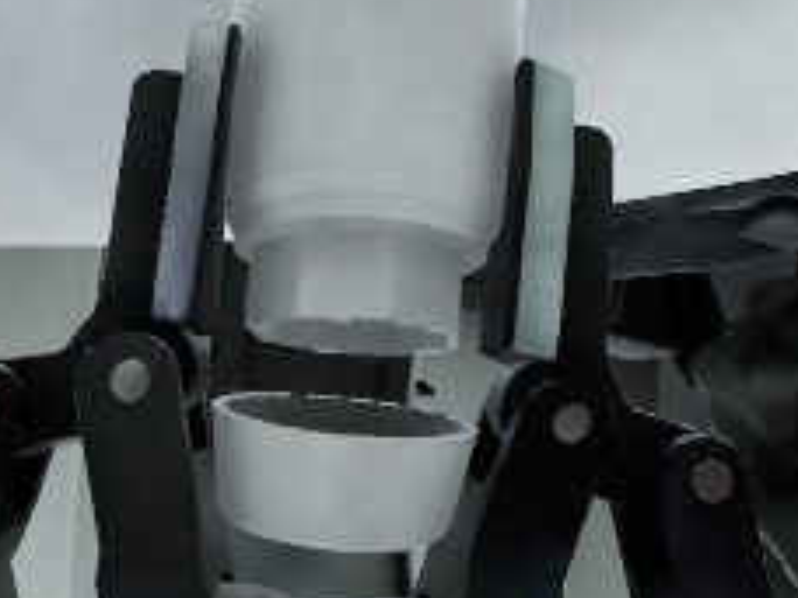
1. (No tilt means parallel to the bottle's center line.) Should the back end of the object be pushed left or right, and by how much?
Right, 2°
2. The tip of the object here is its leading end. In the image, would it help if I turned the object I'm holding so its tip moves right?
No
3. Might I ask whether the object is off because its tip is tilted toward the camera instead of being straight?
Yes
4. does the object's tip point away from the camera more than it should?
no
